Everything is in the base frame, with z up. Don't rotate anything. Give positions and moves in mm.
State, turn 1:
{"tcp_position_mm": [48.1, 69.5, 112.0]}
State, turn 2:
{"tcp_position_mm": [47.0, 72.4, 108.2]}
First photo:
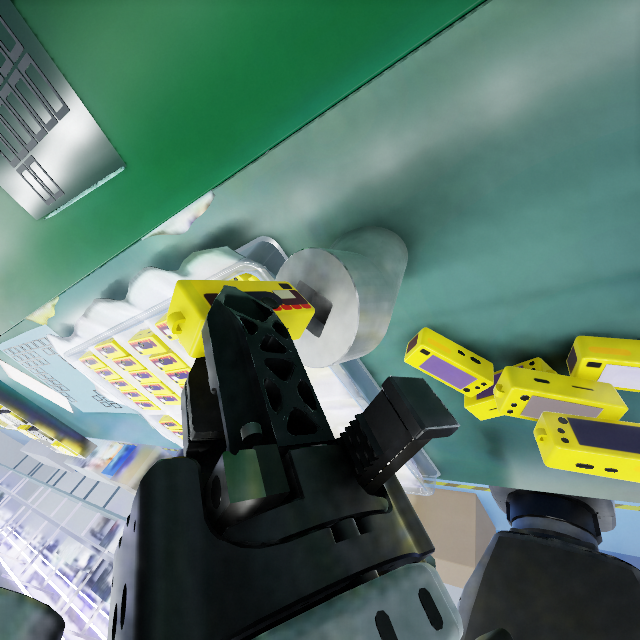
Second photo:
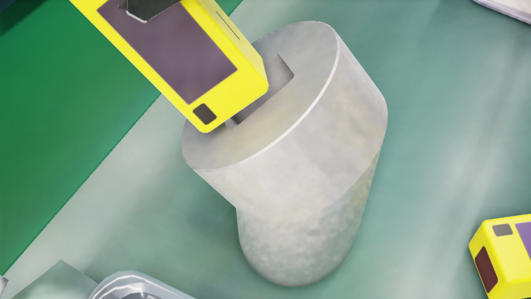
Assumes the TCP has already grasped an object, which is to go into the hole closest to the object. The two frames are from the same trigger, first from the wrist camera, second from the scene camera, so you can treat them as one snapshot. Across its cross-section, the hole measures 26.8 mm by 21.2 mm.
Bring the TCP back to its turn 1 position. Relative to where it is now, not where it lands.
[1.1, -2.9, 3.8]
